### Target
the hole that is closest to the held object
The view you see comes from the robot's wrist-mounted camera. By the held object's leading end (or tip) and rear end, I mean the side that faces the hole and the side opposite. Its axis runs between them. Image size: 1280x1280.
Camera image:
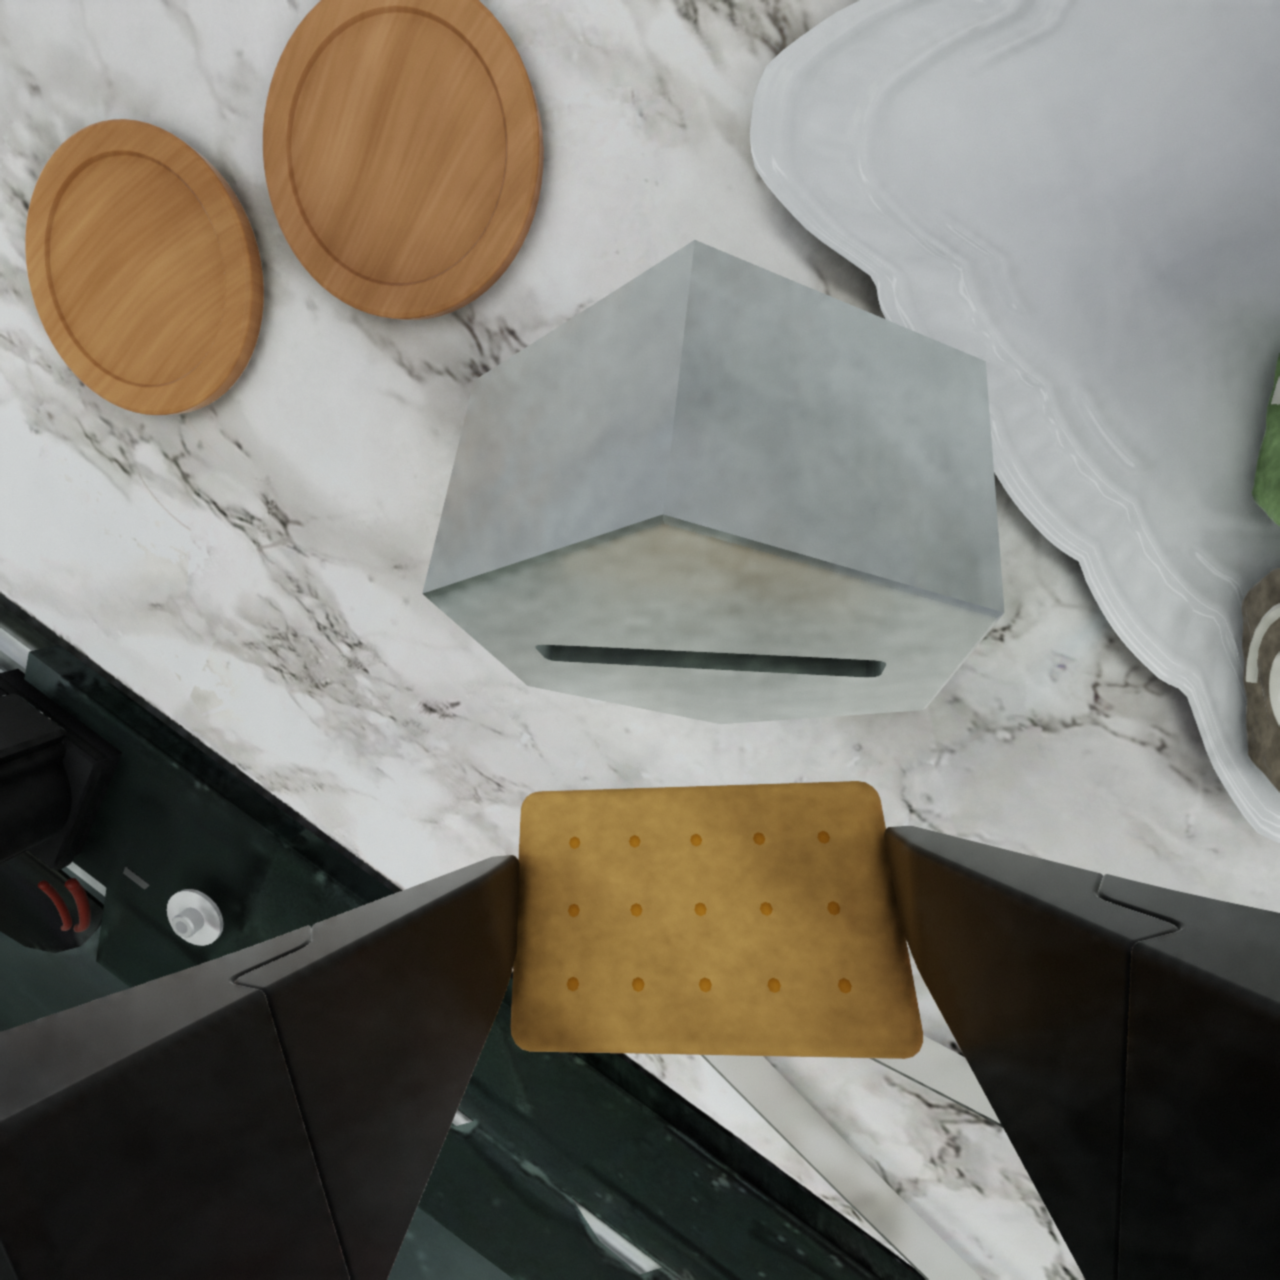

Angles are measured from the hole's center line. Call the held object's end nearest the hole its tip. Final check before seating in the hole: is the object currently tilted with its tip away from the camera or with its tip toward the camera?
It is tilted with its tip 5° away from the camera.
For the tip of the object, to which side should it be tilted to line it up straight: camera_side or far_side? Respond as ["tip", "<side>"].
["tip", "camera_side"]
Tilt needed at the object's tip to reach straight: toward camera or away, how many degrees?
Toward, 5°
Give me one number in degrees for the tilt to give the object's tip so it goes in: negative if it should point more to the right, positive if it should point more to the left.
-7°
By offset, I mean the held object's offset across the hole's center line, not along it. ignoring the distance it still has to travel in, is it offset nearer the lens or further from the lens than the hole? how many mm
further from the lens, 2.5 mm
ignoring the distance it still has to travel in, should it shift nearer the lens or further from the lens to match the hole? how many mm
nearer the lens, 2.5 mm
